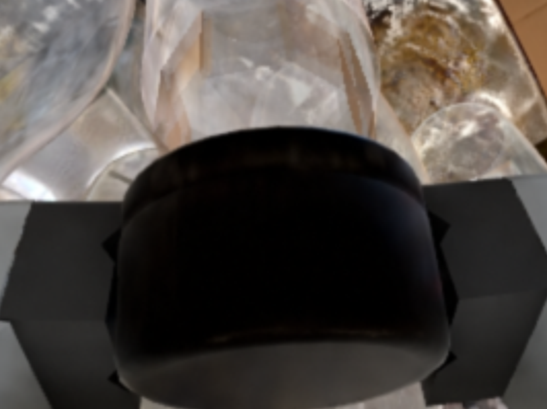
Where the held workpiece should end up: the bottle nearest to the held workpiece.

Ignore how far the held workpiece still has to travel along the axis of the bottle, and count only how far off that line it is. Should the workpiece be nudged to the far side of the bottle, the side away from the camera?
No
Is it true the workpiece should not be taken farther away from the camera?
Yes
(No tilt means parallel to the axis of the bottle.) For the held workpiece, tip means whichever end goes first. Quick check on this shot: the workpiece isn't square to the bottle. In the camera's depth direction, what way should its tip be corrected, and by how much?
Away from the camera, 19°
